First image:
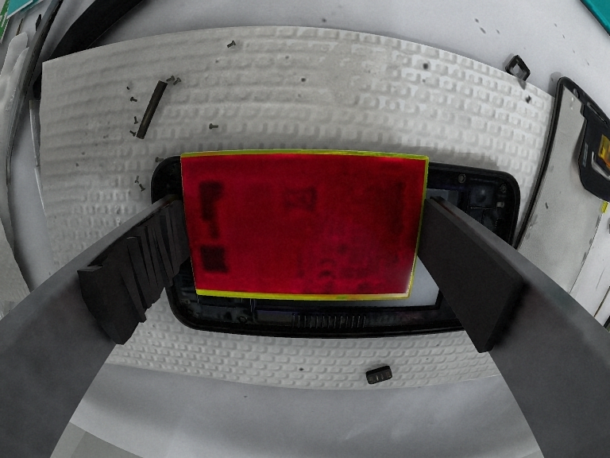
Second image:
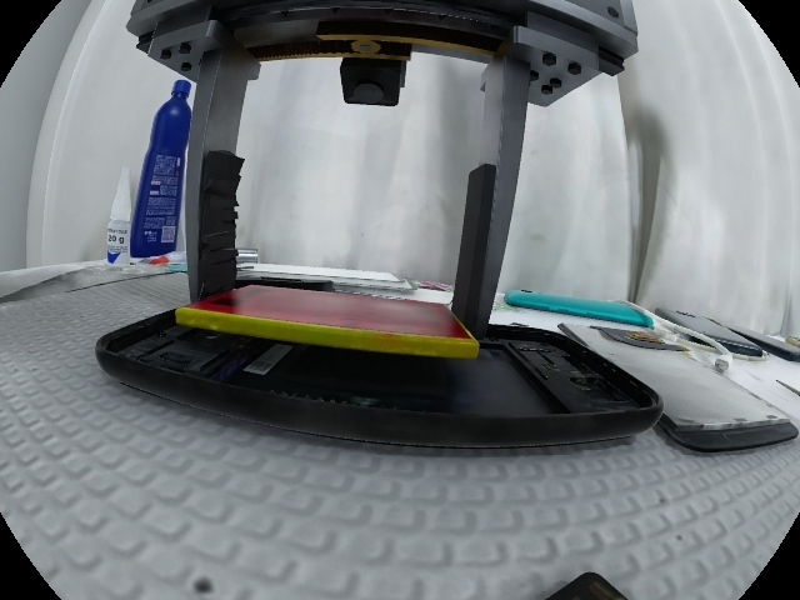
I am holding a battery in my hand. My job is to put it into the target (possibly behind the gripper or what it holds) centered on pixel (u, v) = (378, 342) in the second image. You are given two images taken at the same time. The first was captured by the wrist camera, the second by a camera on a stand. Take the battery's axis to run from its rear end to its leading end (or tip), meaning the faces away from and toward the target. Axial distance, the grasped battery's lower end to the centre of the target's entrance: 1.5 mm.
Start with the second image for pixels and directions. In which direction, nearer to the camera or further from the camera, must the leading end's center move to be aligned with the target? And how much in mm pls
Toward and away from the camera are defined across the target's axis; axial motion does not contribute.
nearer, 13.8 mm
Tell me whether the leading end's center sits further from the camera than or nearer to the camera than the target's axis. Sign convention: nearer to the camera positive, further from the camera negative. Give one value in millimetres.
-13.8
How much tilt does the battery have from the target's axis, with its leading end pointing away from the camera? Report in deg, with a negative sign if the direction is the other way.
0
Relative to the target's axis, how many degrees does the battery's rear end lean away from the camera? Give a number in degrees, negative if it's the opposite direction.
0
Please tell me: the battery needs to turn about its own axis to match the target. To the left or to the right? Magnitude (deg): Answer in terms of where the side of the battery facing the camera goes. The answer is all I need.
left, 1 deg
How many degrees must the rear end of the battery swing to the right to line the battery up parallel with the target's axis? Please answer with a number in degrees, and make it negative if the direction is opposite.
0
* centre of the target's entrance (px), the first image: (347, 261)
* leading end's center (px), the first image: (303, 227)
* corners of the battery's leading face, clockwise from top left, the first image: (185, 152), (424, 155), (406, 293), (200, 289)
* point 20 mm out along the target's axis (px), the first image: (356, 291)
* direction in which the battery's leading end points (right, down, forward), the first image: [0.01, -0.31, 0.95]
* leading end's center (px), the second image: (330, 320)
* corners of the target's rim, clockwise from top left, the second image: (82, 342), (217, 295), (555, 329), (677, 404)
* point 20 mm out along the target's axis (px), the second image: (385, 265)
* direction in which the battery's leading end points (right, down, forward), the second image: [-0.10, 0.98, 0.17]
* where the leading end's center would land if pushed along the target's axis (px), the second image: (330, 324)
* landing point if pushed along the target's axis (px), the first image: (303, 226)
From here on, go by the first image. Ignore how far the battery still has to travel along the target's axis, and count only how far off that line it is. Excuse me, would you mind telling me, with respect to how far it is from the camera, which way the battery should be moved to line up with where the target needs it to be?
Farther from the camera
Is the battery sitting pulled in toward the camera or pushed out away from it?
Pulled in toward the camera, 14.8 mm.
